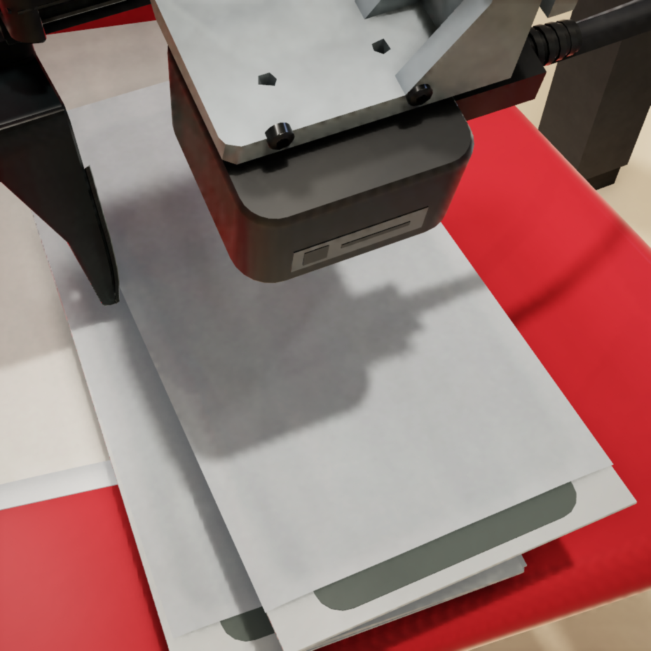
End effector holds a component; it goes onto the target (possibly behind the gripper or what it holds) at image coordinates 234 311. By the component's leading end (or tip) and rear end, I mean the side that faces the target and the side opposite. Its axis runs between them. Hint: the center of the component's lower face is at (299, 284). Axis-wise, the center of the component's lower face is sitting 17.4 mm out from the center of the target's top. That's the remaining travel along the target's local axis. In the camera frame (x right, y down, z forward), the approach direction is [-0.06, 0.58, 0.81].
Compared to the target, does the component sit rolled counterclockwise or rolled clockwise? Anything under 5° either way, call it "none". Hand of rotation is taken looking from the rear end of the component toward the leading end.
none
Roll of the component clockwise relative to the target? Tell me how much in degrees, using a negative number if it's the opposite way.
-3
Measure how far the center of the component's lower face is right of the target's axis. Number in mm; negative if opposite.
16.7
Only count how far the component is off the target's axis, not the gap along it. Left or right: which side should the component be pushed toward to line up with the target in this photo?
left
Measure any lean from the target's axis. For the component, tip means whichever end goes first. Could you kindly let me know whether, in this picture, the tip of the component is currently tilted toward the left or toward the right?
The tip is tilted toward the right.
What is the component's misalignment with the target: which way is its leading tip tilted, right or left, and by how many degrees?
Right, 4 degrees
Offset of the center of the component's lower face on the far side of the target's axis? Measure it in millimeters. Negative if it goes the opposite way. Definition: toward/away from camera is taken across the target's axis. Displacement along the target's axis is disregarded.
-3.9
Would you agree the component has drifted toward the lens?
Yes
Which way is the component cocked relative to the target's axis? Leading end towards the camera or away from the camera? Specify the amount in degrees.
Towards, 3°
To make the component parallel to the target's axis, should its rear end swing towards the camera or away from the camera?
Towards
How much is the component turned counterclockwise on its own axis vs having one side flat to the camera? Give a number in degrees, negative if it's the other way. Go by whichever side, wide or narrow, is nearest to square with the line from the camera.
22
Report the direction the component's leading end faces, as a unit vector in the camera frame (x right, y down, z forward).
[0.01, 0.62, 0.78]
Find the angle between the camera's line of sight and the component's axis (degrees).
40°
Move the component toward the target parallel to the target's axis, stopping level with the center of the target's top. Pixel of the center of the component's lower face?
(296, 324)
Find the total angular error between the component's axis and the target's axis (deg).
5°
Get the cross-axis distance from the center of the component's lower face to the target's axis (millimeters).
17.2 mm
